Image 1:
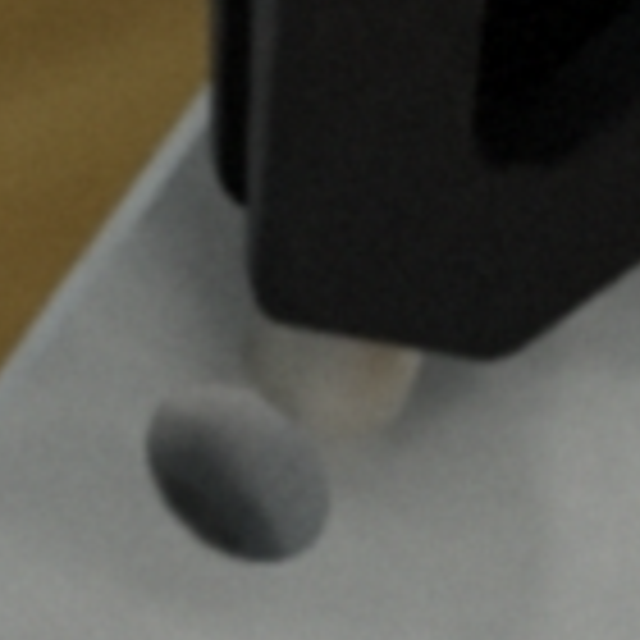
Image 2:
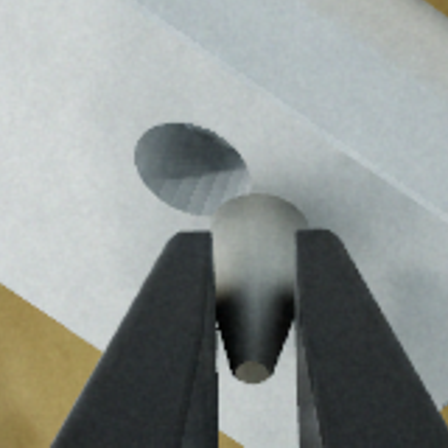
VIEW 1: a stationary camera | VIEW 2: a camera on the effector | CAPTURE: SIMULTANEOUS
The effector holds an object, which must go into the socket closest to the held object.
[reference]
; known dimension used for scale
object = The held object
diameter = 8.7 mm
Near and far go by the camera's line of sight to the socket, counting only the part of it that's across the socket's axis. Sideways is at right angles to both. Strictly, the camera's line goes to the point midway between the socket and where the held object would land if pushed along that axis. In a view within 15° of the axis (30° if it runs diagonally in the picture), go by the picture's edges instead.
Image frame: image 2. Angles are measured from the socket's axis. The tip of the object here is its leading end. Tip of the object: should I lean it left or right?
Right.

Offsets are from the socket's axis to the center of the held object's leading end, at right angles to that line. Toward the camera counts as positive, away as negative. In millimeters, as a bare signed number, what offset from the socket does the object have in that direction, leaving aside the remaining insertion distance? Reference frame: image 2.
-2.4

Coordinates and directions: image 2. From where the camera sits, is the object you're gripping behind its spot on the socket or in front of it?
Behind

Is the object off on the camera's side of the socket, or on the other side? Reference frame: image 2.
the other side

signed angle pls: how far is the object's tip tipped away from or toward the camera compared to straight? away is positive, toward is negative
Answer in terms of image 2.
+8°

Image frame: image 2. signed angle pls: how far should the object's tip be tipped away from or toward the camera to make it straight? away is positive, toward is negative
-8°

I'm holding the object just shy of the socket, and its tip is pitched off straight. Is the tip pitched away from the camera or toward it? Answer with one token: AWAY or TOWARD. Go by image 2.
AWAY

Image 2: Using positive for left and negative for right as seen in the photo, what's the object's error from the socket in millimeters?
-7.3 mm

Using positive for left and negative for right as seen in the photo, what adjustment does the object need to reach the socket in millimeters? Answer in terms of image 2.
+7.3 mm

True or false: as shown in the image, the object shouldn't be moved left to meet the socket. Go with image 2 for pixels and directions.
False
